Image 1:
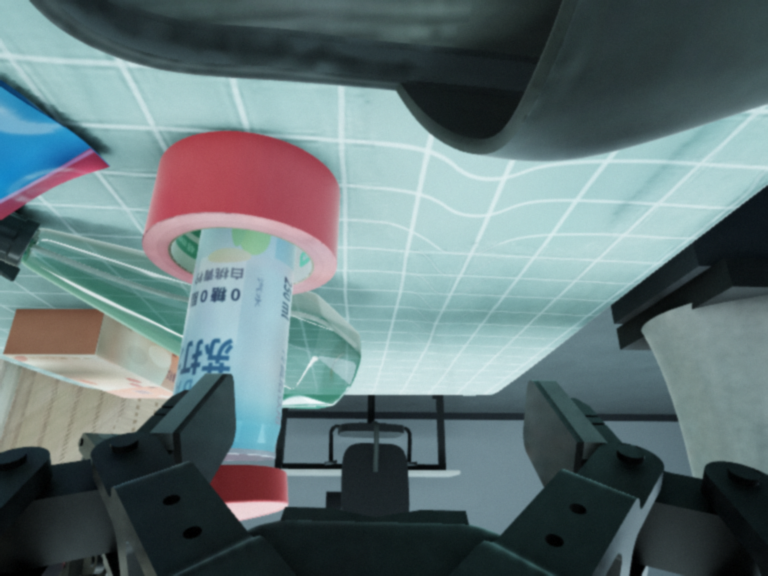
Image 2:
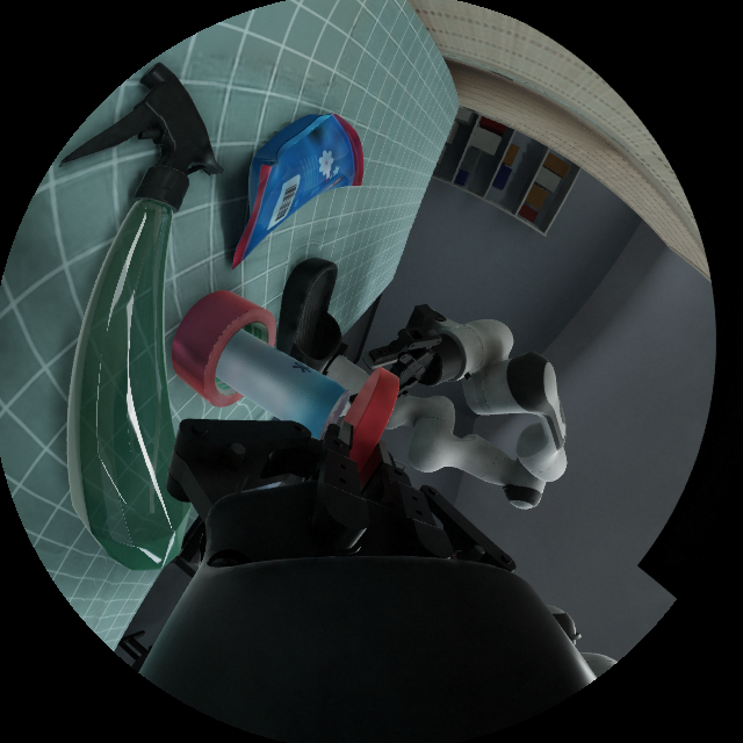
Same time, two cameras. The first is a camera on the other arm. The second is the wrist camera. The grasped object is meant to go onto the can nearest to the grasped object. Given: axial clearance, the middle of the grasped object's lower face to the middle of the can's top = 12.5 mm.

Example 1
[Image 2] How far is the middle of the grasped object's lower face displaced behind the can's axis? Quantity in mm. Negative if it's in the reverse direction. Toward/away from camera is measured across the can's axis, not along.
-22.6
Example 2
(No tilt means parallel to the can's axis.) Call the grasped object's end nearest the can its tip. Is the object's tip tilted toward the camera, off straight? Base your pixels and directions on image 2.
Yes.
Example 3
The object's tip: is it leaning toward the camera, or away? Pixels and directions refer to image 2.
toward
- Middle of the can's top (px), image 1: [221, 457]
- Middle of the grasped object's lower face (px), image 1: [183, 486]
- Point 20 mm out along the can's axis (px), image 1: [215, 504]
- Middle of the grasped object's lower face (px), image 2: [347, 423]
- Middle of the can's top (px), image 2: [336, 416]
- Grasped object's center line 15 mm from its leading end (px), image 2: [365, 432]
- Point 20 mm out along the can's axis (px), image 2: [357, 428]
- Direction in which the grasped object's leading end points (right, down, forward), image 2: [-0.87, -0.49, -0.10]
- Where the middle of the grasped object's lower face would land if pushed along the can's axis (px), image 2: [332, 415]
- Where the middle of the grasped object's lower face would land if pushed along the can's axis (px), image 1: [188, 458]
